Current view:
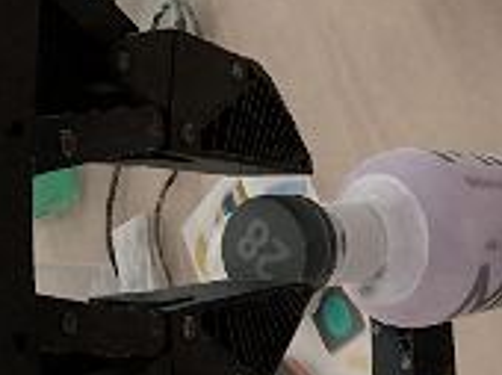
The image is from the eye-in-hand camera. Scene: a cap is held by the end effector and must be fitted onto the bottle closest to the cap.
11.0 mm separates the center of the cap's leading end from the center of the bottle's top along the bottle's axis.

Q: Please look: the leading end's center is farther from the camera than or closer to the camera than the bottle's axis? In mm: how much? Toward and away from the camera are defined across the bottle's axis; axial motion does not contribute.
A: farther, 0.6 mm
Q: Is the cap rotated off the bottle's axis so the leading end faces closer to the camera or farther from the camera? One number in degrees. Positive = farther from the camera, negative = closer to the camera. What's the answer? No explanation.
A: 16
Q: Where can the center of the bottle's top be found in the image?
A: (321, 245)
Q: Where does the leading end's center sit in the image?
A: (293, 247)
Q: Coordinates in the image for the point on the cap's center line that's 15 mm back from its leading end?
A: (265, 249)
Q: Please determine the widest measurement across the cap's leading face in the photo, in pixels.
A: 106 px
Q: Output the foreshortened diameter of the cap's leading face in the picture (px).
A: 87 px
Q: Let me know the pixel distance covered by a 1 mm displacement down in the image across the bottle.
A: 3.3
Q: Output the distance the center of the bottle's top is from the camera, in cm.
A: 21.8 cm
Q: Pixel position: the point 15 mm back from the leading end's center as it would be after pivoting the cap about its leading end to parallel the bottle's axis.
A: (254, 250)
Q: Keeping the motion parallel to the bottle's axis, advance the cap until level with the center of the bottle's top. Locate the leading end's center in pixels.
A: (320, 245)
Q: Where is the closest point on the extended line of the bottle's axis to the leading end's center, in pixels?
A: (294, 247)
